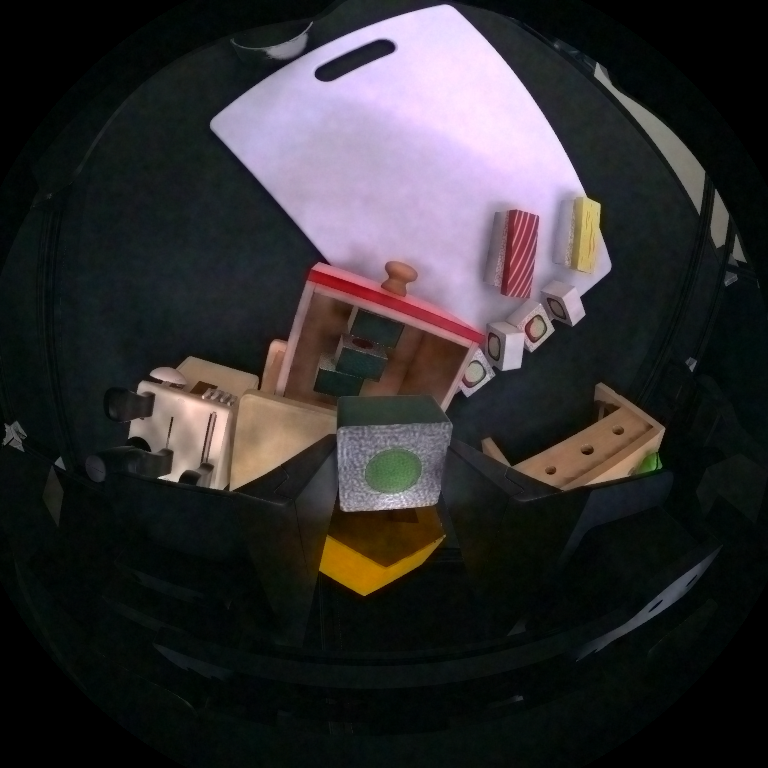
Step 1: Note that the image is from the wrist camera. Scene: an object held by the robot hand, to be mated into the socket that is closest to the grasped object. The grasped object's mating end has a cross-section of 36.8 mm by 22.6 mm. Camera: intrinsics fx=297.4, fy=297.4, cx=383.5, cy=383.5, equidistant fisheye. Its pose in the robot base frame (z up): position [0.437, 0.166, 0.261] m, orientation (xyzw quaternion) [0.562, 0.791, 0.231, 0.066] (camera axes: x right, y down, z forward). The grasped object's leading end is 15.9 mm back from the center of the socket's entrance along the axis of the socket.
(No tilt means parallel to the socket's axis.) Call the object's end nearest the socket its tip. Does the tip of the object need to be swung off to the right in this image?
No.
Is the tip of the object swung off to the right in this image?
Yes.
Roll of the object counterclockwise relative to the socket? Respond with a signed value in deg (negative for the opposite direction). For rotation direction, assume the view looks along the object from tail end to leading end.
-2
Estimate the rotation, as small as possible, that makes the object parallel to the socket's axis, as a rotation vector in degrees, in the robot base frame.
[0, 5, -19]
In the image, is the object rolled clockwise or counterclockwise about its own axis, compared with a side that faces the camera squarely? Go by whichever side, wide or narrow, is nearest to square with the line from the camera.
Counterclockwise
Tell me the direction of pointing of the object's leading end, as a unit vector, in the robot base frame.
[0.95, 0.32, 0.08]
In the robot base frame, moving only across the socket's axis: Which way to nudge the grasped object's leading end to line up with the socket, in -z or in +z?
-z
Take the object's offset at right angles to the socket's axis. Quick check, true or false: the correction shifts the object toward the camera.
False
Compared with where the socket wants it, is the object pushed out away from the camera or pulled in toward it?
Pulled in
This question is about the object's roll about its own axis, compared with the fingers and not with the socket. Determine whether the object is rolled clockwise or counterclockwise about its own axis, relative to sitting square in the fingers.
Counterclockwise
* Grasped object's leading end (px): [386, 491]
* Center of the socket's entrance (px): [373, 497]
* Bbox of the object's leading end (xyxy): [340, 471, 436, 512]
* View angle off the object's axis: 48°
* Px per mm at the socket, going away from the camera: 1.4
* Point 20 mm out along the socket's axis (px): [390, 466]
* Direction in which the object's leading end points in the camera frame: [-0.03, 0.93, 0.37]
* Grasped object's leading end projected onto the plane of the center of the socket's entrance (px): [372, 515]
